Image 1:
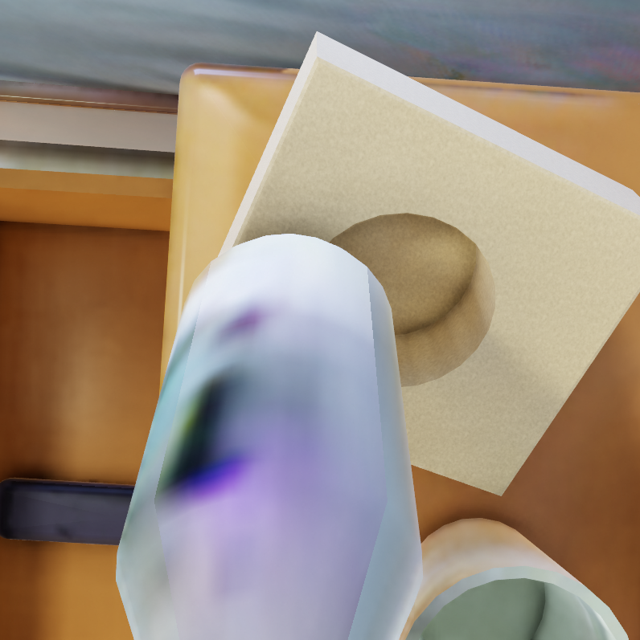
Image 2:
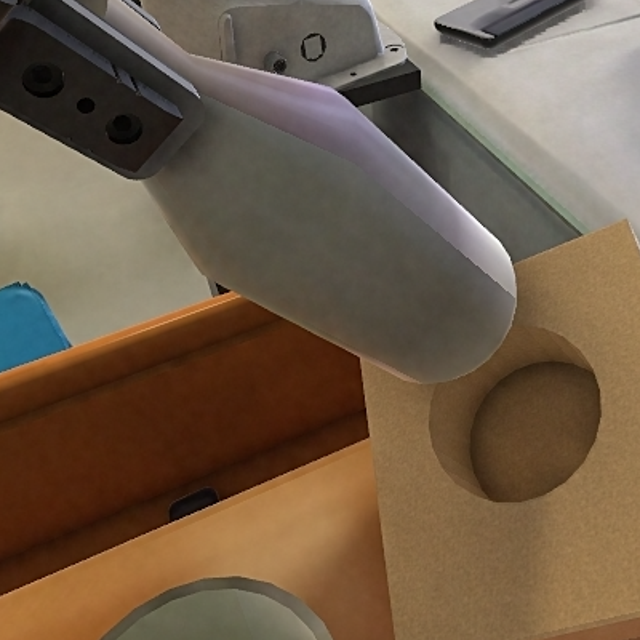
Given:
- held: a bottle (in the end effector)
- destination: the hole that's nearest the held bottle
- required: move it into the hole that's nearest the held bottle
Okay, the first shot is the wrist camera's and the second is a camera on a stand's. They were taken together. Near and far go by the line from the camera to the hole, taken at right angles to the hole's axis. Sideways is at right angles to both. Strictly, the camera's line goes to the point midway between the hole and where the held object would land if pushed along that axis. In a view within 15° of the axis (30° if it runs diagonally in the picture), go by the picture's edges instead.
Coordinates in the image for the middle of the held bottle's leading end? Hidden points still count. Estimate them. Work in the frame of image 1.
[290, 314]
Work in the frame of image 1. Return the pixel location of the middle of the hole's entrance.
[399, 305]
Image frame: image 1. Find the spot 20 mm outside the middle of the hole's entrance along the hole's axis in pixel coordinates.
[405, 336]
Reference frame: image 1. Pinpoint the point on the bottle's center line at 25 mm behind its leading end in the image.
[286, 366]
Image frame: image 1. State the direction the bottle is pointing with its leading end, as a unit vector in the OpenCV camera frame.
[-0.09, -0.54, 0.84]
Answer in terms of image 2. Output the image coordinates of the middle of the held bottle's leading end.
[448, 308]
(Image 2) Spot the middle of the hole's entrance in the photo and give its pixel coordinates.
[510, 409]
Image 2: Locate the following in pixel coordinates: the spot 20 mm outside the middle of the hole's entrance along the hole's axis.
[487, 390]
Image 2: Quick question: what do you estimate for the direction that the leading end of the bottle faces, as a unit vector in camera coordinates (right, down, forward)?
[0.55, 0.39, 0.74]
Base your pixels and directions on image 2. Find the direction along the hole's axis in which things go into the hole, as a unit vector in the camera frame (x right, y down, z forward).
[0.48, 0.45, 0.75]
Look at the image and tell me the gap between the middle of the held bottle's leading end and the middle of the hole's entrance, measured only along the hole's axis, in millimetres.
20.0 mm
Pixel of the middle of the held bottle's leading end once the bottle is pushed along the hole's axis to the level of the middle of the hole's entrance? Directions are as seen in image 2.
[471, 331]
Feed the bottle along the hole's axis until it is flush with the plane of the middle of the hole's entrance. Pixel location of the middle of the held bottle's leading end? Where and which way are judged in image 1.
[291, 283]
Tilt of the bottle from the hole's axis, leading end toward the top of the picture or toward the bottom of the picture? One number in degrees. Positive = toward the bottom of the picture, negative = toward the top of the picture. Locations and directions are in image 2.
-5
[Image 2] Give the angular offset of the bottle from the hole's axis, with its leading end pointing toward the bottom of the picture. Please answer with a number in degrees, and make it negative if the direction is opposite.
-5
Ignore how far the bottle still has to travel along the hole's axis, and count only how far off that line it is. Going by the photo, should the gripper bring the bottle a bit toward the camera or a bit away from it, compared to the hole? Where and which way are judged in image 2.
A bit toward the camera, 31.8 mm.
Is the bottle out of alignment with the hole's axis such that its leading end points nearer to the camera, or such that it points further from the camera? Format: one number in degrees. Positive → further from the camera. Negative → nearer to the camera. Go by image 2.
-1
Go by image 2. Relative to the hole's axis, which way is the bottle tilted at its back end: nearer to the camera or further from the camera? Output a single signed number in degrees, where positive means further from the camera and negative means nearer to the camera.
1
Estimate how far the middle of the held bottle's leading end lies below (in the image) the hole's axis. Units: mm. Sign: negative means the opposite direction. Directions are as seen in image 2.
-11.2
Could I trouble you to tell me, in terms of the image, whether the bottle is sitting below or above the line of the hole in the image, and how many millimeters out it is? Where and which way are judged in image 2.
Above, 11.2 mm
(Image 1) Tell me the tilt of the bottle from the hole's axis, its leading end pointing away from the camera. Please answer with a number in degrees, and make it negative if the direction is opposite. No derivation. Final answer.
-5
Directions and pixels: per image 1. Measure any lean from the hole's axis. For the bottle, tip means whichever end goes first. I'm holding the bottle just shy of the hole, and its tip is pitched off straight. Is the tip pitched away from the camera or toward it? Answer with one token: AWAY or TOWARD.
TOWARD
